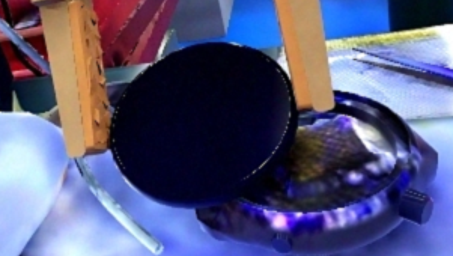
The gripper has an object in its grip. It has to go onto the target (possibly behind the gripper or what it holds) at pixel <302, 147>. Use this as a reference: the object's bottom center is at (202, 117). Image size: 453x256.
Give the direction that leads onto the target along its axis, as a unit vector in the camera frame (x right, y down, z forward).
[0.21, 0.90, 0.38]
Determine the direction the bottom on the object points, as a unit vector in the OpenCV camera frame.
[0.26, 0.69, 0.68]
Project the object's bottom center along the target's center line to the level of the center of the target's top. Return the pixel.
(210, 151)
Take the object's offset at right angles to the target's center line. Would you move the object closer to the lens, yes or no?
Yes
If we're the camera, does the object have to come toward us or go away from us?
toward us
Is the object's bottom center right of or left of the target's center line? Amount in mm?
left, 21 mm
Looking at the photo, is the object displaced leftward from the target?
Yes
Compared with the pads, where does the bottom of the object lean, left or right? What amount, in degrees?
Unclear from this view: somewhere between 6 degrees left and 22 degrees right. I'd look again from closer, or from another side.
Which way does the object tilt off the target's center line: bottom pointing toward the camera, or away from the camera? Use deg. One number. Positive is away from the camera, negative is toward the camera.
21
